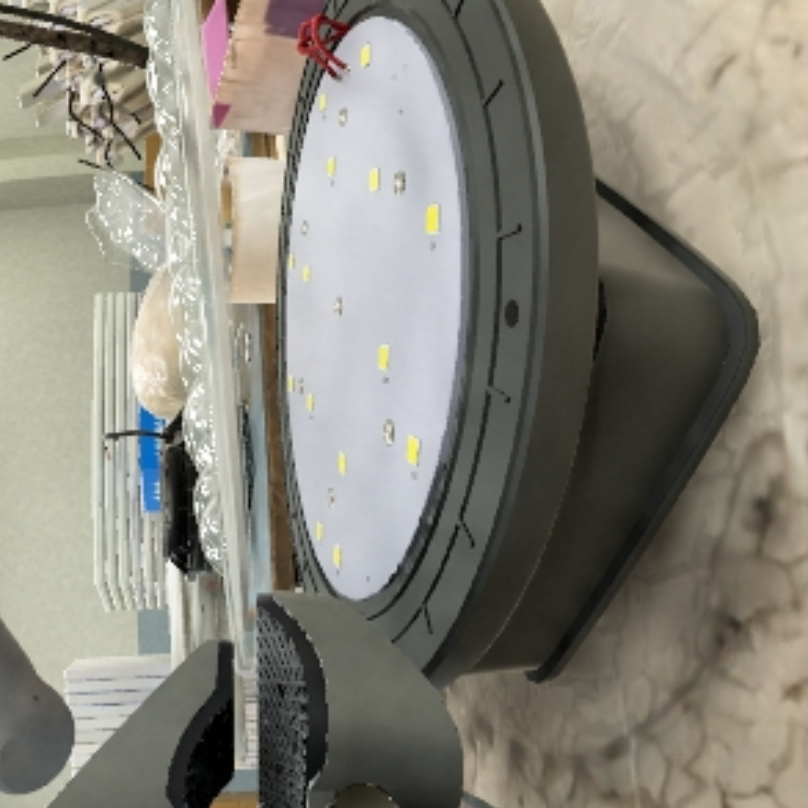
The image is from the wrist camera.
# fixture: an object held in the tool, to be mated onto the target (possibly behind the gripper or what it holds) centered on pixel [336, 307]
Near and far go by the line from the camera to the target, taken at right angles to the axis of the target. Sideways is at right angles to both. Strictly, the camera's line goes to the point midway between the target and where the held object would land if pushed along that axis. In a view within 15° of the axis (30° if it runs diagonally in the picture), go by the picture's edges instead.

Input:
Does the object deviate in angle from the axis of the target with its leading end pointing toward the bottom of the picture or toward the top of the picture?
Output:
up
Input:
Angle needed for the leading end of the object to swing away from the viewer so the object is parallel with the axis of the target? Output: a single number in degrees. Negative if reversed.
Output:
+3
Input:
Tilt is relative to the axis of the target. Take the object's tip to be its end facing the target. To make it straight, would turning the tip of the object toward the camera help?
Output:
No
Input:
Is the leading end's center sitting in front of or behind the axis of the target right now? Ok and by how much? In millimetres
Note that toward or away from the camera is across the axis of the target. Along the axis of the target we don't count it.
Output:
Hard to tell from this view: probably between 8.0 mm in front and 5.0 mm behind. I'd look again from closer, or from another side.
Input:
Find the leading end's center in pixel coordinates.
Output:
[207, 272]
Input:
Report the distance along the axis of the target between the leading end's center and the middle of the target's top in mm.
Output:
33.9 mm
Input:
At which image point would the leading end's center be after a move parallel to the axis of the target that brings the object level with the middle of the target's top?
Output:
[340, 276]
